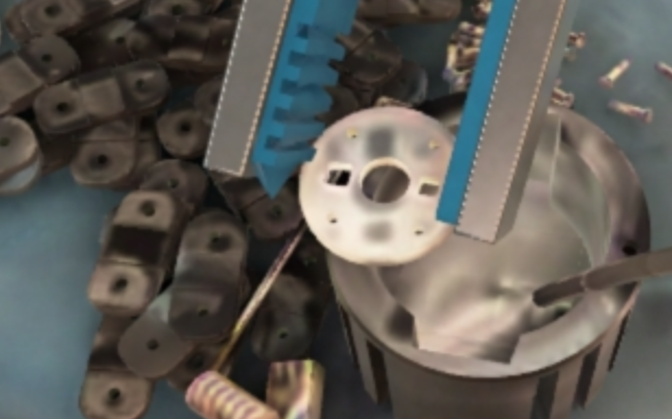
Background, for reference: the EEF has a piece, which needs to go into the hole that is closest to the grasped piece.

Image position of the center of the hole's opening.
(491, 222)

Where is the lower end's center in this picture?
(386, 187)

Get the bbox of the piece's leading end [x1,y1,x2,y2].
[300, 113, 469, 266]

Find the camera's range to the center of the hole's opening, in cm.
18.2 cm

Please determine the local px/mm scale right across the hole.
6.4

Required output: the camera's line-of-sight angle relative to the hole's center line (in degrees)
26°

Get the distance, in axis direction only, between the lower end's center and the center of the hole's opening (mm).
2.8 mm

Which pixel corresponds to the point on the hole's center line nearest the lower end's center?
(491, 215)

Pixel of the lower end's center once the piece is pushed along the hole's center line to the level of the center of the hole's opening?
(387, 195)

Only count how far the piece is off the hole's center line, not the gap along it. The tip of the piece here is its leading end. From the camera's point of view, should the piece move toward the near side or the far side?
Toward the near side.

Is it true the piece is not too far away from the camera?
No

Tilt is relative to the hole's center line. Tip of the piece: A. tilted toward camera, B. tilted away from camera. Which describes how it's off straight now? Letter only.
B

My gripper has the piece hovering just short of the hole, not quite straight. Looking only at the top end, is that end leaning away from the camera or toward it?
Toward the camera.

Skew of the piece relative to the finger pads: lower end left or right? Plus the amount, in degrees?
Can't tell exactly from this view: somewhere between 19° left and 10° right. A closer look or another angle would help.

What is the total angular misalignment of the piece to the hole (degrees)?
5°
